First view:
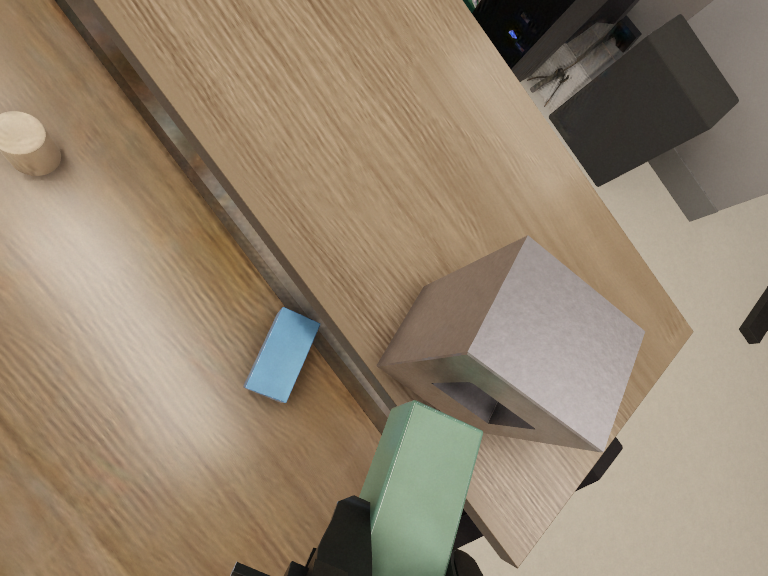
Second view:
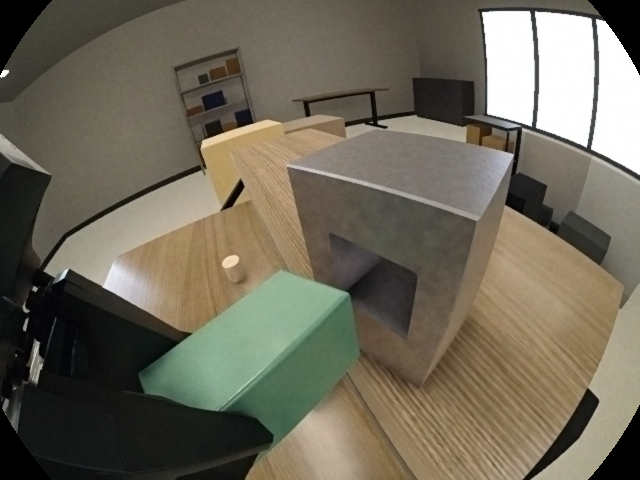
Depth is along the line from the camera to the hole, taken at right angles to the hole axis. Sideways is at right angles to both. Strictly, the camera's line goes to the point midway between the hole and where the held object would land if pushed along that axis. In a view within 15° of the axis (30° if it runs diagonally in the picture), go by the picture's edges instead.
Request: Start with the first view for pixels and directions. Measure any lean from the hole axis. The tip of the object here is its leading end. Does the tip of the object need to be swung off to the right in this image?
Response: Yes.
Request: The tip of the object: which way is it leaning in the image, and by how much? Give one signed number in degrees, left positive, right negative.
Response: 9°
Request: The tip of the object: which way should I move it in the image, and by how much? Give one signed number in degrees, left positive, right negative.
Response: -9°
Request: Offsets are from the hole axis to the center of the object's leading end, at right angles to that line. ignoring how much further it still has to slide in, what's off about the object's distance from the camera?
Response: it's too far
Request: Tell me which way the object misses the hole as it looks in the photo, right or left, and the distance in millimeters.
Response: Left, 13.3 millimeters
